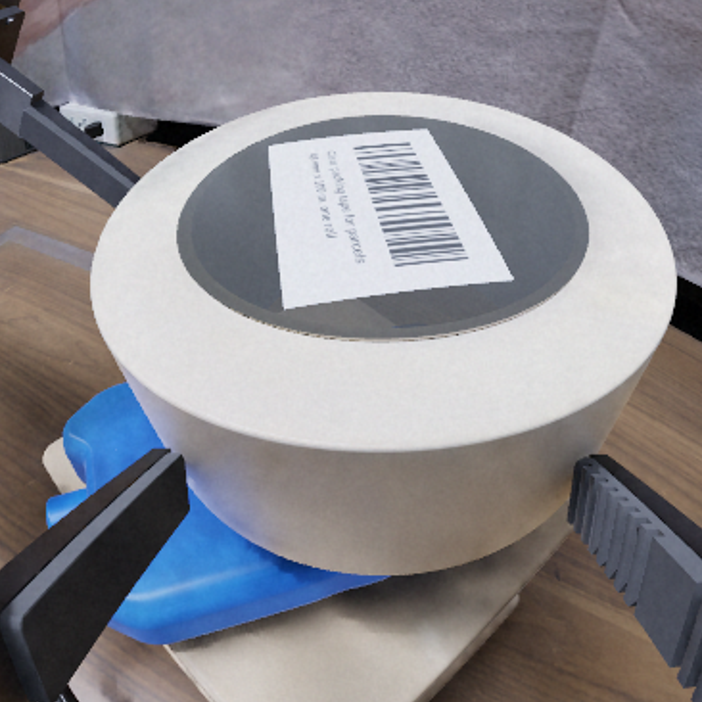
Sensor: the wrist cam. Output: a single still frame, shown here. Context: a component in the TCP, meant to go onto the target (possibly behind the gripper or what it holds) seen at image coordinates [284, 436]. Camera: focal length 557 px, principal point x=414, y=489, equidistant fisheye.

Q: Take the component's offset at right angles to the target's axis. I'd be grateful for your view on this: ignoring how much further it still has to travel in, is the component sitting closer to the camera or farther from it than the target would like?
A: farther
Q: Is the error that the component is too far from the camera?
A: Yes
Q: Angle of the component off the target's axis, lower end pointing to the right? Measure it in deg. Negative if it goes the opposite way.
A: 7
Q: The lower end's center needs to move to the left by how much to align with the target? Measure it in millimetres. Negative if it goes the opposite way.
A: 25.2
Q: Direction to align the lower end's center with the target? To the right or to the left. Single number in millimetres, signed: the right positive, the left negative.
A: -25.2
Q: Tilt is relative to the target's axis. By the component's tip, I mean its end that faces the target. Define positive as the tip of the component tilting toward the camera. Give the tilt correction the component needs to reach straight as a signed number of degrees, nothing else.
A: 6
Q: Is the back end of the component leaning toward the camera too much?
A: Yes
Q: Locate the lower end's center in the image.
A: x=383, y=355
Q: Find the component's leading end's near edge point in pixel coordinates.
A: x=387, y=576
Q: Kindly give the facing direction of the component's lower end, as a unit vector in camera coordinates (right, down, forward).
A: [-0.04, 0.47, 0.88]
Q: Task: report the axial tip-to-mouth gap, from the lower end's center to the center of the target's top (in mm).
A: 27.3 mm
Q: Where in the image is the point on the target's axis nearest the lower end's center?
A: x=282, y=366
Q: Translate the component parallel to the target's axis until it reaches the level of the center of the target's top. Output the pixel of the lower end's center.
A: x=372, y=423
